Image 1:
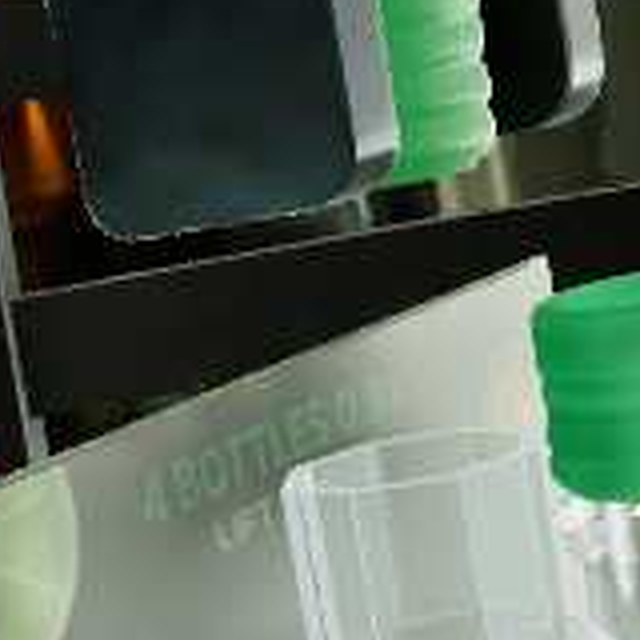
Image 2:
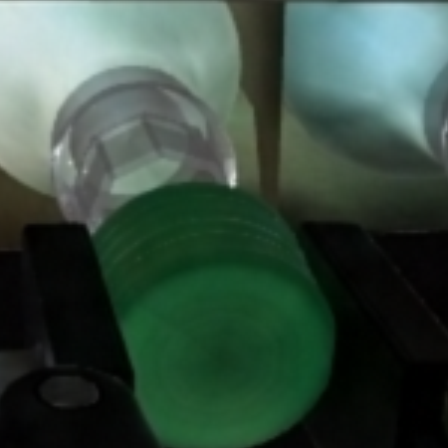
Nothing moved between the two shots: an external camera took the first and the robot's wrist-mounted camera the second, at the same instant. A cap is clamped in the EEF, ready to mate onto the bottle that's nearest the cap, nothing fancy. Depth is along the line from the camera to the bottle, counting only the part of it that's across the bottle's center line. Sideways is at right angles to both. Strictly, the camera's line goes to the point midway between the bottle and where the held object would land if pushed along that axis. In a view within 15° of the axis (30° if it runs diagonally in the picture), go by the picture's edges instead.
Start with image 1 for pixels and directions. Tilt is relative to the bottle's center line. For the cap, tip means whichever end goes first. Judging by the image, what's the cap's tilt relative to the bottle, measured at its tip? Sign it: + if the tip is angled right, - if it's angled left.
-4°
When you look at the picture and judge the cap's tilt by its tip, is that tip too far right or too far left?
The tip is too far left.
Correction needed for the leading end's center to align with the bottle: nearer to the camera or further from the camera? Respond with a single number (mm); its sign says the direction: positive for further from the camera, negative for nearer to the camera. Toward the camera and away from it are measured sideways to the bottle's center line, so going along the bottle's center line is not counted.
0
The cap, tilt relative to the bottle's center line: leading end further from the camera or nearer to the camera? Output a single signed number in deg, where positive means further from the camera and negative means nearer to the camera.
2
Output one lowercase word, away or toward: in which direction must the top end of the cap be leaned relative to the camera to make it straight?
away
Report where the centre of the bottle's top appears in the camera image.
(412, 458)
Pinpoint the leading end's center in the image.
(321, 179)
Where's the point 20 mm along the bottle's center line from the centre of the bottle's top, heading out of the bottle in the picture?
(365, 189)
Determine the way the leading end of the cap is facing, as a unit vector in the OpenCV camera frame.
[0.10, 0.97, 0.23]
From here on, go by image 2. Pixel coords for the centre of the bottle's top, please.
(165, 221)
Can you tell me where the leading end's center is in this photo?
(184, 273)
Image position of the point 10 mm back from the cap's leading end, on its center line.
(202, 320)
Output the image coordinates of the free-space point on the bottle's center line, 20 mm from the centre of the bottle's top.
(195, 289)
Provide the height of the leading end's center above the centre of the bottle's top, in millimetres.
21 mm
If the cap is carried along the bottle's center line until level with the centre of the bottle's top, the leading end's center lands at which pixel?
(153, 203)
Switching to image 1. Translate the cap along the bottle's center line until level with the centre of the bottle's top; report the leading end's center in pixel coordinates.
(372, 465)
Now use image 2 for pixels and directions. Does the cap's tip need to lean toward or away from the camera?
It needs to lean away from the camera.
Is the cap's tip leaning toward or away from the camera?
It's leaning toward the camera.
